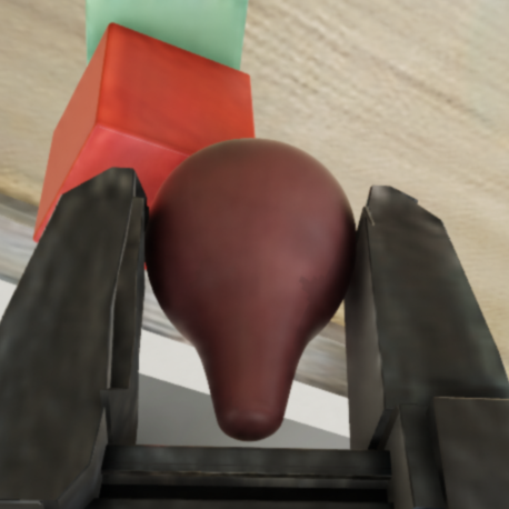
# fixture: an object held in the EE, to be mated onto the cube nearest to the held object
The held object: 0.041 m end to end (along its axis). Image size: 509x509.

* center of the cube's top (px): (145,209)
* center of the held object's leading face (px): (251,202)
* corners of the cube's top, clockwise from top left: (88,120), (263,175), (193,284), (30,243)
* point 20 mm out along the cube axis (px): (139,302)
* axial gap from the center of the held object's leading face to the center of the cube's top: 6.1 mm
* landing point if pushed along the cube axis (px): (249,176)
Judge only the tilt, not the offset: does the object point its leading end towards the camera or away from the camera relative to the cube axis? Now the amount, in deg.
1.2 deg towards
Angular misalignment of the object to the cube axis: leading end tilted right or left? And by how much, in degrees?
3.1 deg right
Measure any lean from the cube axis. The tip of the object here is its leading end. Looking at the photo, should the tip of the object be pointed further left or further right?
It should be pointed further left.
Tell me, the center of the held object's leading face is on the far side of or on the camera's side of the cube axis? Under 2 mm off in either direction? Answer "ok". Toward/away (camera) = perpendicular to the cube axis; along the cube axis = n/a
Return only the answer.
camera's side
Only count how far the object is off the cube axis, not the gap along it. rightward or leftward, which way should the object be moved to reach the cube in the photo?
leftward
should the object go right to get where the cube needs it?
no
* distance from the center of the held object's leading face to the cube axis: 19.0 mm
